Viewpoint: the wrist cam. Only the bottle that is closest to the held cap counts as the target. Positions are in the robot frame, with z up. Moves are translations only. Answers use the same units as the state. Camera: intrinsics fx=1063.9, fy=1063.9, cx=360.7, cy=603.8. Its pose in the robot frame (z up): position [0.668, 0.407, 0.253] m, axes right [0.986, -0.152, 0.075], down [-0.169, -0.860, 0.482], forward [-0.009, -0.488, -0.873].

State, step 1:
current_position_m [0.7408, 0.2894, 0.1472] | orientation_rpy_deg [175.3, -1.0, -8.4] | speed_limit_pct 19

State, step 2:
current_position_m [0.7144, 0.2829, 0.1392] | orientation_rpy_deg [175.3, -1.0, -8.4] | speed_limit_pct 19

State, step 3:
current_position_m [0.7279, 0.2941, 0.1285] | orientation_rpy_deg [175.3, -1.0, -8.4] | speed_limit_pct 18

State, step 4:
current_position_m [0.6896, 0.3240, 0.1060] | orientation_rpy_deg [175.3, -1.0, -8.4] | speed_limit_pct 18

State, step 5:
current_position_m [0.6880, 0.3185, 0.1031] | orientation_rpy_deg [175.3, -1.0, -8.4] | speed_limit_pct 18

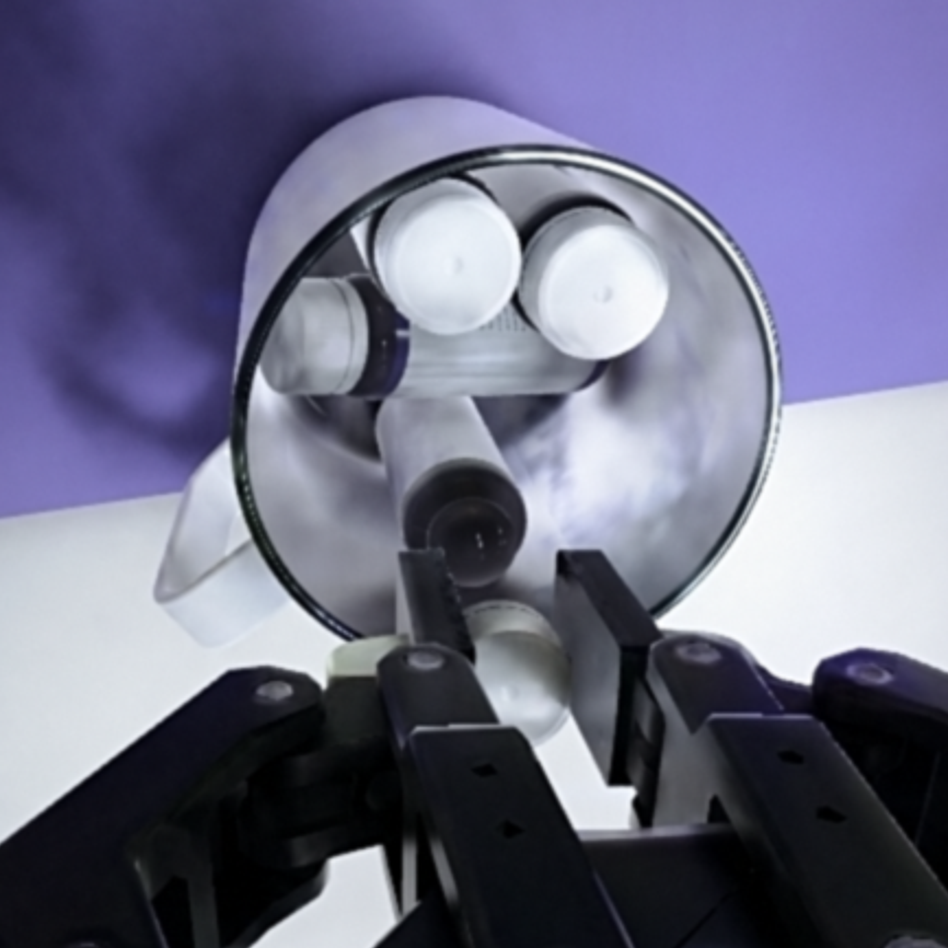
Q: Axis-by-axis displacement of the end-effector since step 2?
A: [-0.0264, 0.0356, -0.0361]

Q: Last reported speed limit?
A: 18%
